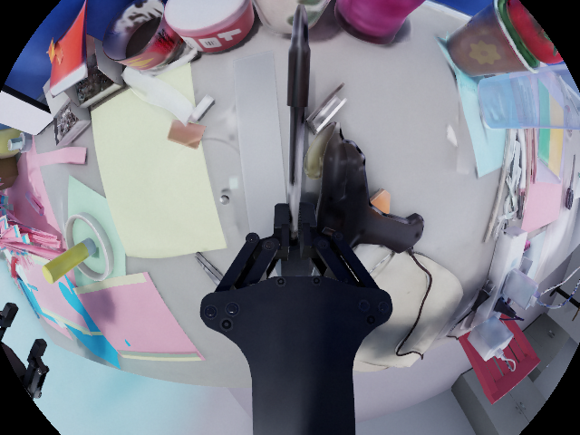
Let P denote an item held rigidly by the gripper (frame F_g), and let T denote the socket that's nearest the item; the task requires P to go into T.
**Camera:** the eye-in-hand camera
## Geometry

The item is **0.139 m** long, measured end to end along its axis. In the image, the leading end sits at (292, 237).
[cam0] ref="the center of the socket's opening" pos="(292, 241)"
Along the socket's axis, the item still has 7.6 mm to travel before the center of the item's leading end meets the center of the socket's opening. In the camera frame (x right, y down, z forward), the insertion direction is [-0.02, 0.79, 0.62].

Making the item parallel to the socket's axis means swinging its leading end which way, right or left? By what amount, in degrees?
right, 0.3°
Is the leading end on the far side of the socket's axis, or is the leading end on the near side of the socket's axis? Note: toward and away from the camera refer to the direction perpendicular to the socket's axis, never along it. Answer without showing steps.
near side
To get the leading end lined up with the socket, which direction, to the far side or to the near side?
far side
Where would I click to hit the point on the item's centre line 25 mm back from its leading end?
(293, 207)
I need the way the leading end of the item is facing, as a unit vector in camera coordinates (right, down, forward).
[-0.02, 0.79, 0.61]
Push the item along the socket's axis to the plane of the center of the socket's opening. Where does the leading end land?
(292, 244)
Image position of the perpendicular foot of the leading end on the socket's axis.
(293, 234)
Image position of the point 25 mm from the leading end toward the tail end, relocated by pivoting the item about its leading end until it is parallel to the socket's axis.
(293, 207)
